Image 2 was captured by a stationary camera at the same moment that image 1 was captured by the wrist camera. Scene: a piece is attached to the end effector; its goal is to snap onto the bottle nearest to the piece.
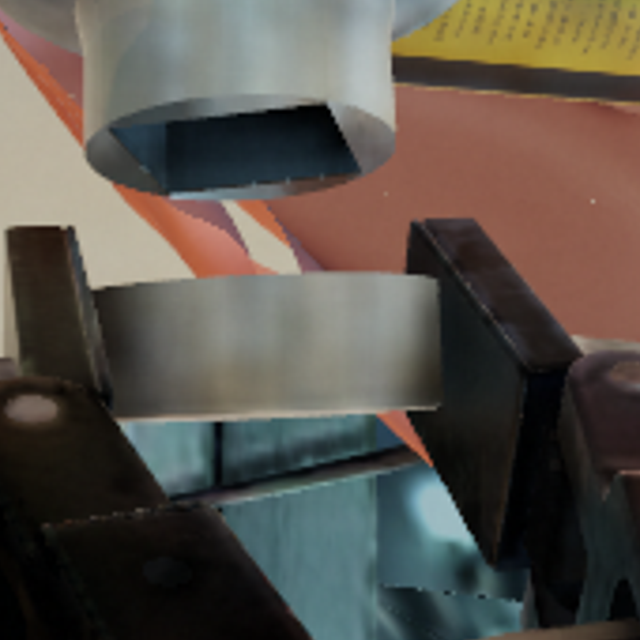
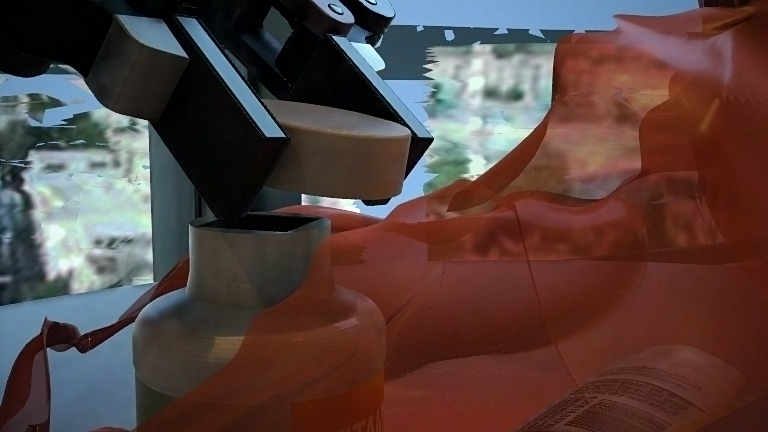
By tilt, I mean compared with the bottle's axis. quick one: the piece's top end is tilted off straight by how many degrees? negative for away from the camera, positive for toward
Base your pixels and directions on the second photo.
+5°
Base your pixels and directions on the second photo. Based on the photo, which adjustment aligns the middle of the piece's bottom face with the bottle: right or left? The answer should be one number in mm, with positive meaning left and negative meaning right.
10.7
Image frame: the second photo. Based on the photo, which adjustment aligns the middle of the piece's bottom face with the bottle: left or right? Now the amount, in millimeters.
10.7 mm left
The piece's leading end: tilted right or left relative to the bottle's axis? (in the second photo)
Left
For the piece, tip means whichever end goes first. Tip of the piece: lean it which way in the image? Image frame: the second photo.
Right
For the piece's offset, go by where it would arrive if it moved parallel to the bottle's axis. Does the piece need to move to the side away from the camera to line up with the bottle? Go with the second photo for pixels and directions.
Yes
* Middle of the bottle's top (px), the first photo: (241, 152)
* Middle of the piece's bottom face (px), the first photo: (249, 293)
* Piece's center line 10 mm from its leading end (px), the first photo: (252, 389)
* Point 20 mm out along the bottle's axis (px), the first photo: (246, 351)
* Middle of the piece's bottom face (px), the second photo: (310, 175)
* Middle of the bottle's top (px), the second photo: (260, 221)
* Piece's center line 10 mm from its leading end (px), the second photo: (317, 129)
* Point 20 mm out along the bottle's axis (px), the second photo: (260, 130)
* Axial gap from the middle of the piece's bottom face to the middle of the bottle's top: 11.0 mm
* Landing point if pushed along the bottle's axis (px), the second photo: (310, 226)
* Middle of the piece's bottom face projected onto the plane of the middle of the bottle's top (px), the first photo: (246, 193)
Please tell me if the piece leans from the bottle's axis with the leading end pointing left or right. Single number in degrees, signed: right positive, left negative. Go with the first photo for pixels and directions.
-1
